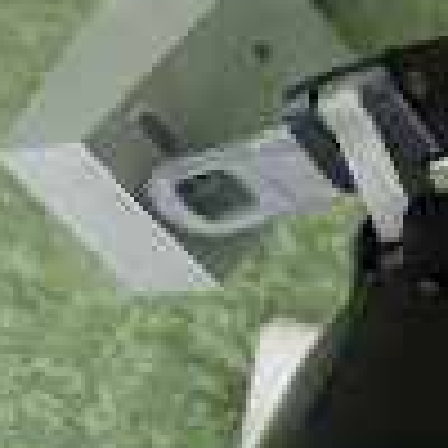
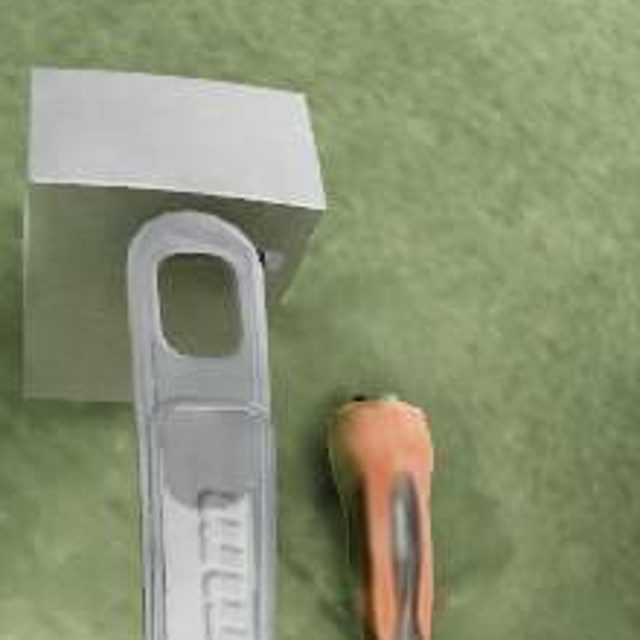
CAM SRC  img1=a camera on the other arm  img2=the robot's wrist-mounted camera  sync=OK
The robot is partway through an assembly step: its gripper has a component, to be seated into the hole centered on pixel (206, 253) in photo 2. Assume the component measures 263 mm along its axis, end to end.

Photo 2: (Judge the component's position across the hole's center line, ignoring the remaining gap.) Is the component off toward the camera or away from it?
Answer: toward
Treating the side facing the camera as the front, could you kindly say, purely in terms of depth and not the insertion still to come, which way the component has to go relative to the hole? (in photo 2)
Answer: Toward the back
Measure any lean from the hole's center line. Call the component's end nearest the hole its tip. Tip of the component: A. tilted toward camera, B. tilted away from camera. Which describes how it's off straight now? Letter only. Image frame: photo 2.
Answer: A
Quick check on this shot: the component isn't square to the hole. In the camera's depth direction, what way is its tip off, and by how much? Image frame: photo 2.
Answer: Toward the camera, 11°
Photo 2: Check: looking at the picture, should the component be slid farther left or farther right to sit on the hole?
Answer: Farther right
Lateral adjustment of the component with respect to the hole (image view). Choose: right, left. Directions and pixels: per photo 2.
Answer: Right
